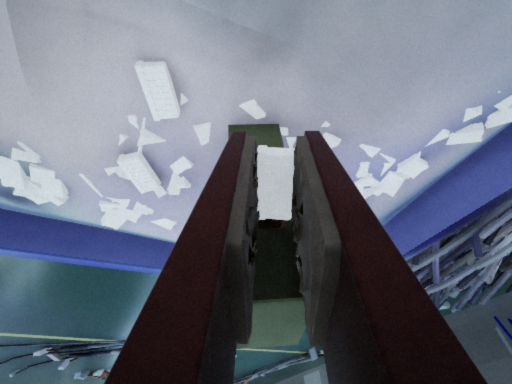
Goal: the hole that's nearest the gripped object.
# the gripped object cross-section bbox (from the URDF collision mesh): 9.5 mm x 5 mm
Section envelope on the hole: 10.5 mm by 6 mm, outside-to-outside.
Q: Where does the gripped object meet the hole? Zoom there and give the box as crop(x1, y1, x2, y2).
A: crop(210, 120, 320, 230)
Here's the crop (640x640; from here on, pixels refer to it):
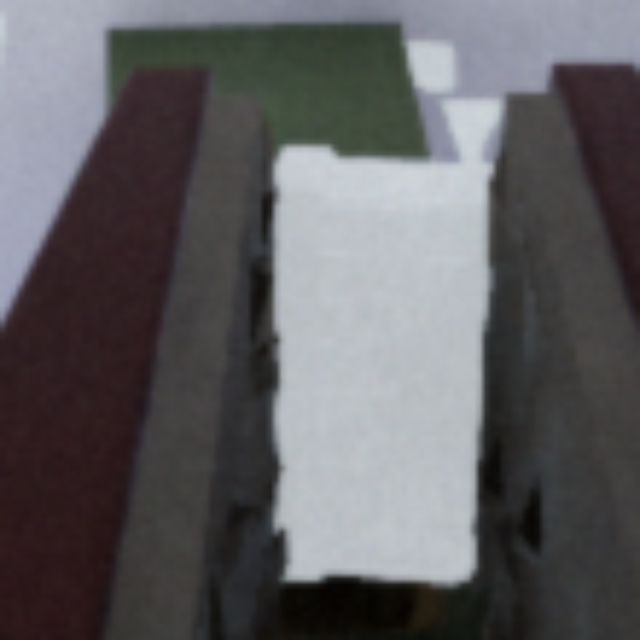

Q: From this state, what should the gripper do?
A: Tilt the gripped object's back end 4 degrees to the right and 15 degrees nearer to the camera, pivoting on its leading end. Turn it 13 degrees anticlockwise, as seen from its back end. Shift the gripped object 0.23 cm to the left and 0.08 cm nearer to the camera. Then push it straight in.

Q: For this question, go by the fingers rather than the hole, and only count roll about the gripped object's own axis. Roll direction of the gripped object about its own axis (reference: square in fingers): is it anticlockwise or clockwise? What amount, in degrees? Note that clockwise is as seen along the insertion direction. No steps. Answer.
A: Clockwise, 7 degrees

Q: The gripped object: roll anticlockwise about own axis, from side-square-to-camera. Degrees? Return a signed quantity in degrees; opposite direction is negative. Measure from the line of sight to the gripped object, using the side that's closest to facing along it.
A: -5

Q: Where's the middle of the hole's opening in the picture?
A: x=327, y=583

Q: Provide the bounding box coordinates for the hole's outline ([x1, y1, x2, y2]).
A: [218, 532, 442, 637]

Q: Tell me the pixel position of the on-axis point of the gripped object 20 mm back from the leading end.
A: x=384, y=179

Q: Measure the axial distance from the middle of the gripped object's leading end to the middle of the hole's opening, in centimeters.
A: 0.12 cm

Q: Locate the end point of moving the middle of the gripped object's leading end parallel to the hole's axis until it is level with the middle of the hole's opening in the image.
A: x=376, y=574

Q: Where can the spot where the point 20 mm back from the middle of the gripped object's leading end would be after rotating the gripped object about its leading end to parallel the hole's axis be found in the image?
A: x=412, y=246

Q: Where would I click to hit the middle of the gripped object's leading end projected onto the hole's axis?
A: x=329, y=568
